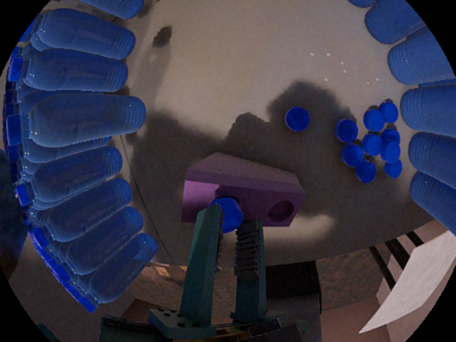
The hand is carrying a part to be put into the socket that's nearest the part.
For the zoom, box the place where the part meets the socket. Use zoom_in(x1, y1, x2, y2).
zoom_in(180, 150, 280, 250)
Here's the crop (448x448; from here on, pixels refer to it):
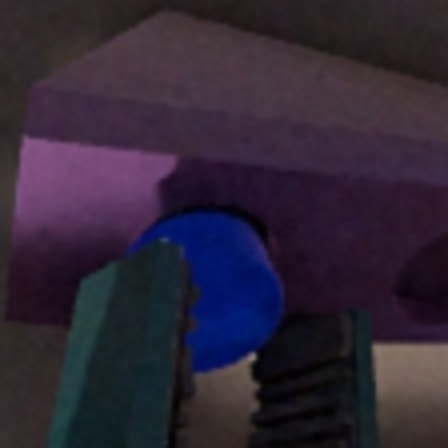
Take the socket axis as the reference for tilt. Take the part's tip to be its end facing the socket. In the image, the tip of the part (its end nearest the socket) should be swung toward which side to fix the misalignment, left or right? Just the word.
right
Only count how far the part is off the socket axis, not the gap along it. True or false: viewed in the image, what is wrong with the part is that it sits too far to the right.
False
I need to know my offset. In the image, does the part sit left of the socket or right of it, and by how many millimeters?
Left of it, 2.7 mm
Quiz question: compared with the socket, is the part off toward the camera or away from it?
Toward it
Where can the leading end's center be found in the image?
(191, 274)
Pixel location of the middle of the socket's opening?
(203, 263)
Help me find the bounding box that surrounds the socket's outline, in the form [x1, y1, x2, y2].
[128, 204, 277, 315]
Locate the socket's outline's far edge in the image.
(213, 314)
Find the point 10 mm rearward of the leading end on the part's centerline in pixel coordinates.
(205, 309)
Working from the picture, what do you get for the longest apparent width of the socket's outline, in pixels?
150
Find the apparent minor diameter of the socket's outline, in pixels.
109
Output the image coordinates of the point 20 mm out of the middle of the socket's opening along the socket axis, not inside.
(218, 335)
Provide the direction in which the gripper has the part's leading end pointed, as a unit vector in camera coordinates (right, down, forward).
[-0.27, -0.45, 0.85]
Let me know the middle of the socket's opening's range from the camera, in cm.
15.2 cm
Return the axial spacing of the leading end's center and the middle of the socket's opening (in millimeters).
6.2
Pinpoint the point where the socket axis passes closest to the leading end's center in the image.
(208, 284)
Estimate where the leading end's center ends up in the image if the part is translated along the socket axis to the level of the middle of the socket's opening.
(187, 253)
